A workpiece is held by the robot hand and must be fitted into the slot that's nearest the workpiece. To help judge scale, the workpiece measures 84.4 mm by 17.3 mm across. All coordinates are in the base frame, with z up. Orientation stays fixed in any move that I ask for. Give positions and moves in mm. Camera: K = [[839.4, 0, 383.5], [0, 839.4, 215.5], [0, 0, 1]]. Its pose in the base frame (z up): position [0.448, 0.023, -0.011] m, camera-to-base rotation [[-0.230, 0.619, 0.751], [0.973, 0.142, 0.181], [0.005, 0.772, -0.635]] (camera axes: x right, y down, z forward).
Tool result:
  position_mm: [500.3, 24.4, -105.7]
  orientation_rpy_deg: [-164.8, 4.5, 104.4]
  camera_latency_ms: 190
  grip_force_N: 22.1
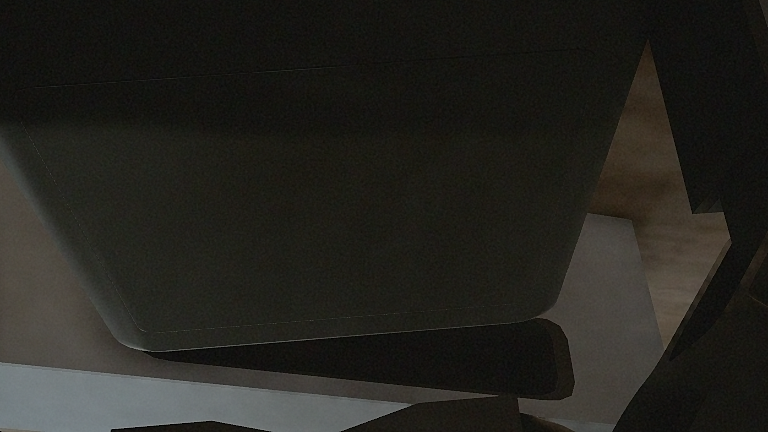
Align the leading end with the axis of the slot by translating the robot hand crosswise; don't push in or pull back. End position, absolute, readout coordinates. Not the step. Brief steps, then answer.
Now at [500.3, 24.4, -105.7]
Move by [0.0, 8.5, -1.8]
x: 500.3 + 0.0 = 500.3
y: 24.4 + 8.5 = 32.9
z: -105.7 - 1.8 = -107.5
Final answer: [500.3, 32.9, -107.5]
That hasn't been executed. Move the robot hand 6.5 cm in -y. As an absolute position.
[500.3, -40.6, -105.7]
